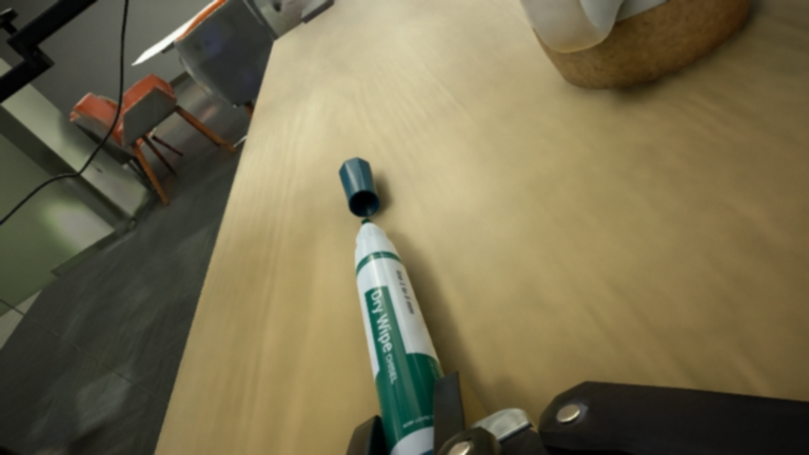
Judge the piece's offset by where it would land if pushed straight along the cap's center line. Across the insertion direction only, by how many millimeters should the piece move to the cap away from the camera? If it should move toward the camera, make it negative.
+1.8 mm

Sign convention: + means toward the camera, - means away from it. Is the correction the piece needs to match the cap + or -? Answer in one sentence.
The correction is -.

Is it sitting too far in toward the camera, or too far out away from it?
Too far in toward the camera
